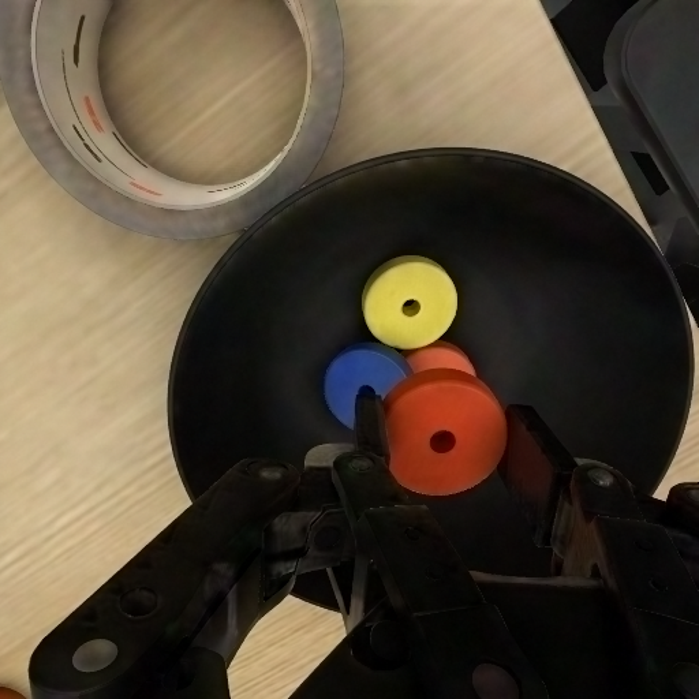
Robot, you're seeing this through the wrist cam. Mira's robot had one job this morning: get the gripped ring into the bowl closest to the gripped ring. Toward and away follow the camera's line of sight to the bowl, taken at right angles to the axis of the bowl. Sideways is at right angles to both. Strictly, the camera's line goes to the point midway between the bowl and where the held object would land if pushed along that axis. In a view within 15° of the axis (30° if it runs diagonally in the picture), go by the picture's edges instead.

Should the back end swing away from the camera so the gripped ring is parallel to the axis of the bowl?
Yes

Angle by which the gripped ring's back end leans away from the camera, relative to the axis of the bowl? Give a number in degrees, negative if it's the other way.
-3

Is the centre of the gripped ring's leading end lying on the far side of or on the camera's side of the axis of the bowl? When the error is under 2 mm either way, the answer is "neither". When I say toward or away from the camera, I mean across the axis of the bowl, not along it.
Camera's side

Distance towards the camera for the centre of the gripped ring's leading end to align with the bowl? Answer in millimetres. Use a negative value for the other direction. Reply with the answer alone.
-10
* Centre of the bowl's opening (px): (437, 425)
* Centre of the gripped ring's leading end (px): (436, 423)
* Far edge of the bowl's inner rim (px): (508, 600)
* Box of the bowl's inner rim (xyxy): [173, 156, 689, 616]
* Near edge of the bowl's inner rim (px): (337, 179)
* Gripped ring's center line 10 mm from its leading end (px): (442, 440)
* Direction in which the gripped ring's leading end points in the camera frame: [-0.03, -0.36, 0.93]
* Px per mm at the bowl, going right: 3.1
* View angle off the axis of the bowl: 32°

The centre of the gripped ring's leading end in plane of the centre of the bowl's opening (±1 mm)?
No
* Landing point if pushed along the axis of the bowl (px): (427, 400)
